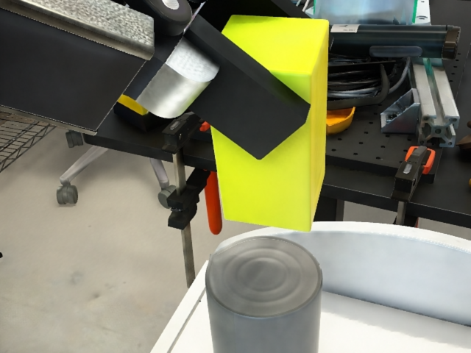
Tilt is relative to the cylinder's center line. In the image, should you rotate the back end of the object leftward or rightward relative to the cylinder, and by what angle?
Rightward, 2°

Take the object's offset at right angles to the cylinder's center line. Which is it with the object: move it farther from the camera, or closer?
Move it closer to the camera, 5 mm.

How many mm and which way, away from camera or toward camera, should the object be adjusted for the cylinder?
5 mm toward the camera.

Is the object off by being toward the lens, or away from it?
Away from the lens, 5 mm.

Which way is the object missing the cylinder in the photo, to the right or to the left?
It's missing it to the right.

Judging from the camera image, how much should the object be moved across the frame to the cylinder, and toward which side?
6 mm toward the left

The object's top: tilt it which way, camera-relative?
Away from the camera.
